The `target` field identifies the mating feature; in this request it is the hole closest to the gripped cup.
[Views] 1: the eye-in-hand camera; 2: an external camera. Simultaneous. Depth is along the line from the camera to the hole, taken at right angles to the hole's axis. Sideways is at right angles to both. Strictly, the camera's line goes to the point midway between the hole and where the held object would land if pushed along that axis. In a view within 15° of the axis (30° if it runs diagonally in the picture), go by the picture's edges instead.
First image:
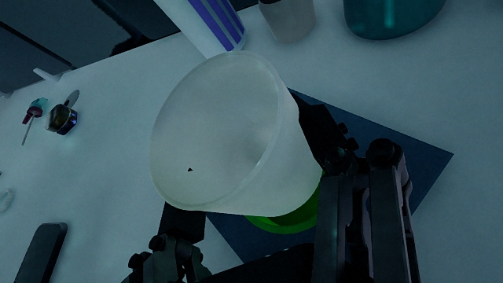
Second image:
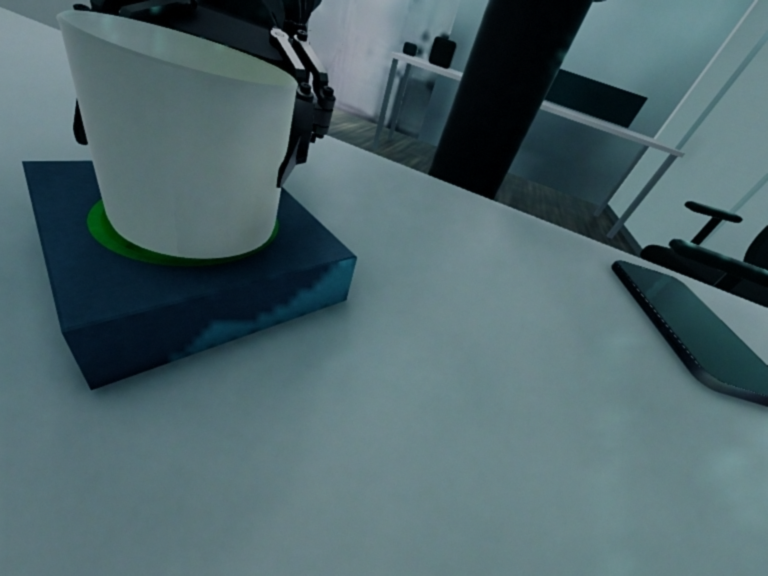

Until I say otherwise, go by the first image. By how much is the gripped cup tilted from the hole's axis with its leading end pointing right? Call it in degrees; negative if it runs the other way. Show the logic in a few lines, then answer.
Leading end at (273, 164)
50 mm back along its center line: (236, 141)
If it were straight, that would be at (239, 137)
The difference has a component of 3.3 px left
At about 1.54 px/mm, that's 3.3 / 1.54 = 2.1 mm
Its tail end leans asin(2.1 / 50) = 2° that way, so its leading end points right
Answer: 2

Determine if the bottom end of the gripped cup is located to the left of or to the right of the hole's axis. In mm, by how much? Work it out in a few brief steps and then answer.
Leading end at (273, 164), hole at (281, 169)
Gap along the axis ≈ 2.3 mm
Pushed straight in, it lands at (274, 164)
Its miss has a component of 7.3 px left
Scale that way ≈ 1.26 px/mm
Offset = 7.3 / 1.26 = 5.8 mm
Answer: Left, 5.8 mm

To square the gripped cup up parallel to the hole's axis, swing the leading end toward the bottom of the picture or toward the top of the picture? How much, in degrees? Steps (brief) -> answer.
Leading end at (273, 164)
50 mm back along its center line: (236, 141)
If it were straight, that would be at (239, 137)
The difference has a component of 2.9 px toward the bottom of the picture
At about 1.56 px/mm, that's 2.9 / 1.56 = 1.9 mm
Its tail end leans asin(1.9 / 50) = 2° that way, so its leading end points toward the top of the picture
Answer: Down, 2 degrees

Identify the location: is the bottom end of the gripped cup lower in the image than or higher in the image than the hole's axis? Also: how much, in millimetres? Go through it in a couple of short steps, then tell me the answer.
Leading end at (273, 164), hole at (281, 169)
Gap along the axis ≈ 2.3 mm
Pushed straight in, it lands at (274, 164)
Its miss has a component of 5.4 px toward the top of the picture
Scale that way ≈ 1.26 px/mm
Offset = 5.4 / 1.26 = 4.3 mm
Answer: Higher, 4.3 mm
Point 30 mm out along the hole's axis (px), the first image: (265, 155)
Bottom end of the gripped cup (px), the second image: (199, 219)
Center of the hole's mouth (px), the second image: (193, 216)
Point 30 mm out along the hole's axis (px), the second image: (187, 163)
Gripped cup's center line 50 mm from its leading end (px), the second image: (197, 121)
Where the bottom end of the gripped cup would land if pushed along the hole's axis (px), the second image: (199, 223)

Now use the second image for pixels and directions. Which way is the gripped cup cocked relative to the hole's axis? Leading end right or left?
Left

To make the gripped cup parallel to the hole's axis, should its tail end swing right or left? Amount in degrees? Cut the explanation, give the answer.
Left, 3 degrees
